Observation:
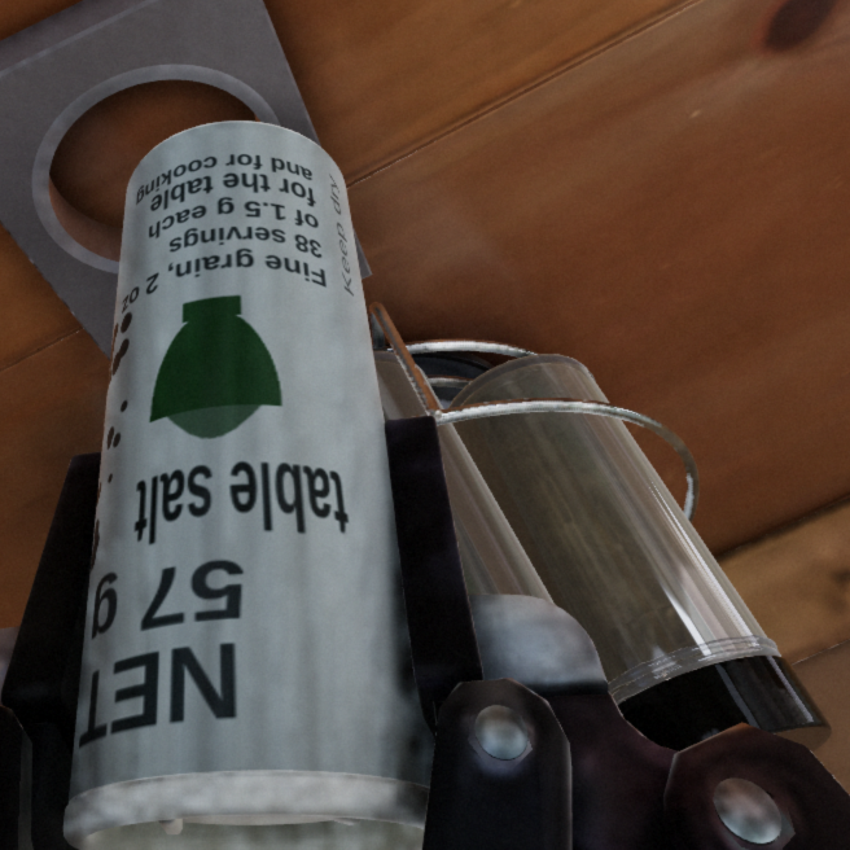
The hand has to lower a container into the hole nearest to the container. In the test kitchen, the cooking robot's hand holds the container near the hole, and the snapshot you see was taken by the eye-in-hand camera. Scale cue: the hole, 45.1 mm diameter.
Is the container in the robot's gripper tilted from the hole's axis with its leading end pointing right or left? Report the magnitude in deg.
Right, 15 deg

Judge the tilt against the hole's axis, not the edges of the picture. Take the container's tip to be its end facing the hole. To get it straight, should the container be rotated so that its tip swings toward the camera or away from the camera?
Away from the camera

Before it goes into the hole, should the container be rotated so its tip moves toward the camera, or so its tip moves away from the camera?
It should be rotated so its tip moves away from the camera.

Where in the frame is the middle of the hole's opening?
[163, 179]

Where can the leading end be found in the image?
[236, 199]

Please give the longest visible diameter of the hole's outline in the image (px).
227 px

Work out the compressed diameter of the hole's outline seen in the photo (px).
180 px

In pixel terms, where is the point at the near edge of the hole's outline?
[127, 87]

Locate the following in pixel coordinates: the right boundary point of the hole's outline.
[269, 141]

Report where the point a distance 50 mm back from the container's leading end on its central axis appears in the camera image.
[242, 447]

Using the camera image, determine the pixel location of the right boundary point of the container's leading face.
[344, 181]

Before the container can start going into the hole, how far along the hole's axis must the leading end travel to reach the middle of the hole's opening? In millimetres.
13.3 mm

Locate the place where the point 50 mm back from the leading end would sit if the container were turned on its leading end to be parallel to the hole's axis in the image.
[322, 410]

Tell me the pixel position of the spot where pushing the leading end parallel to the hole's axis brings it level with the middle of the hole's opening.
[219, 160]
